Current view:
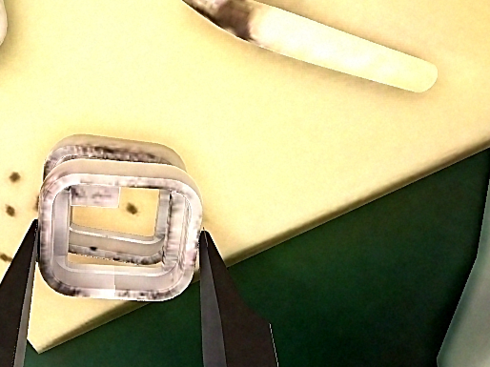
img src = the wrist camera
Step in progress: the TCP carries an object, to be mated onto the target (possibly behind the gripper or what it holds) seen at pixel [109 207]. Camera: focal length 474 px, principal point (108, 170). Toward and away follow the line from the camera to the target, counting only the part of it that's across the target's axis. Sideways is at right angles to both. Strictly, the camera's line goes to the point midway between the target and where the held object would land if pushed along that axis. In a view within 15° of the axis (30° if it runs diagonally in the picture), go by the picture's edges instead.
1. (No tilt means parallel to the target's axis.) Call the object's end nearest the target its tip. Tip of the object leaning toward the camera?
No

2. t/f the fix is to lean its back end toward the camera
false

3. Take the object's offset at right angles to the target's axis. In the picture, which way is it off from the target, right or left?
right

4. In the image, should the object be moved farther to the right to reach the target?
No

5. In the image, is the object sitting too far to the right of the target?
Yes

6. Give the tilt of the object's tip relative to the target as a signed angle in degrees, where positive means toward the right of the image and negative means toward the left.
-11°
